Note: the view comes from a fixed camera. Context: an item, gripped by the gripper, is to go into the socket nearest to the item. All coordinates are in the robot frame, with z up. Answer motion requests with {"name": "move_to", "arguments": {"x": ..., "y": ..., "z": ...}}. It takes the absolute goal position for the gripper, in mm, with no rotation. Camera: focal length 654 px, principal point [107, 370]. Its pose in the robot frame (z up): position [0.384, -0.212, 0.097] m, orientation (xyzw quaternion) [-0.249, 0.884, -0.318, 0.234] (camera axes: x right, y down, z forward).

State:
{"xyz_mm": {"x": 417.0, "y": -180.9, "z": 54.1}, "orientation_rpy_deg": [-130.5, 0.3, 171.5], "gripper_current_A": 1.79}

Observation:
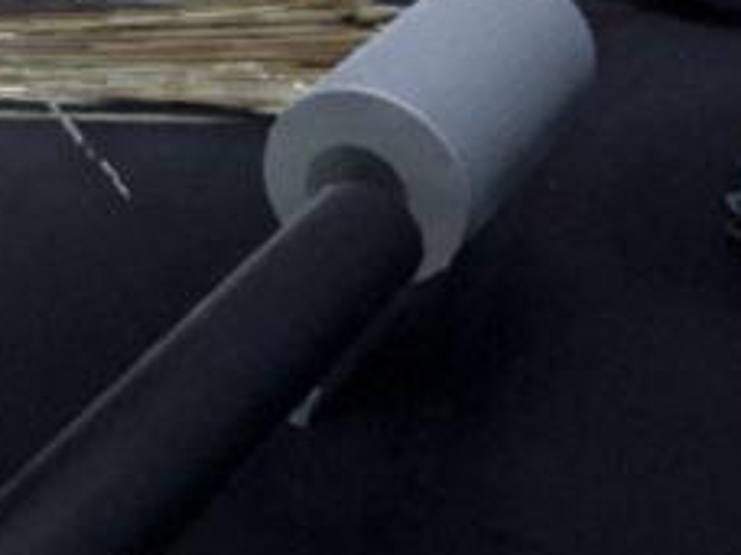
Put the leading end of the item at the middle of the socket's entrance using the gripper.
{"name": "move_to", "arguments": {"x": 423.1, "y": -193.3, "z": 49.8}}
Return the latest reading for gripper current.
1.79 A
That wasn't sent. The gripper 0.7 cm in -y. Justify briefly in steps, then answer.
Now at {"x": 417.0, "y": -180.9, "z": 54.1}
Move by {"x": 0.0, "y": -7.0, "z": 0.0}
x: 417.0 + 0.0 = 417.0
y: -180.9 - 7.0 = -187.9
z: 54.1 + 0.0 = 54.1
Answer: {"name": "move_to", "arguments": {"x": 417.0, "y": -187.9, "z": 54.1}}
